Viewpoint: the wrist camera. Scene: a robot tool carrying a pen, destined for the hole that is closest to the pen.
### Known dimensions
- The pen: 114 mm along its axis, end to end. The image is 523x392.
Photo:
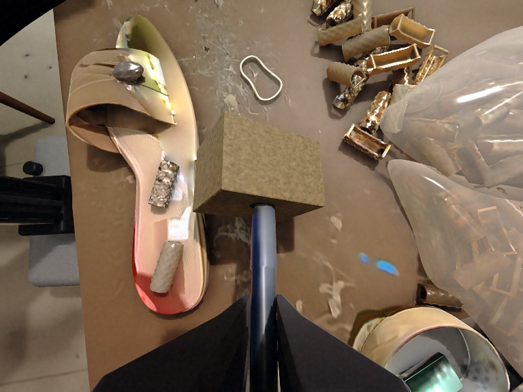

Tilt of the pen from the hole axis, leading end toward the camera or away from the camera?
Away

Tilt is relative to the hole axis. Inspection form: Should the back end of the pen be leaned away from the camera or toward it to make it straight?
The back end should be leaned 13° away from the camera.
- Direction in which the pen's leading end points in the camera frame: [0.00, -0.85, 0.52]
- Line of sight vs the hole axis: 74°
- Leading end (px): (263, 207)
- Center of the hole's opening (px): (261, 206)
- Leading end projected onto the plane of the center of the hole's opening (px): (263, 204)
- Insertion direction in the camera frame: [-0.01, -0.95, 0.31]
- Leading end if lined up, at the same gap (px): (262, 209)

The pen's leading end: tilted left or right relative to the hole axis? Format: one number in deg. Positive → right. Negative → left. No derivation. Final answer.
+1
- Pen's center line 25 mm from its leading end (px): (263, 250)
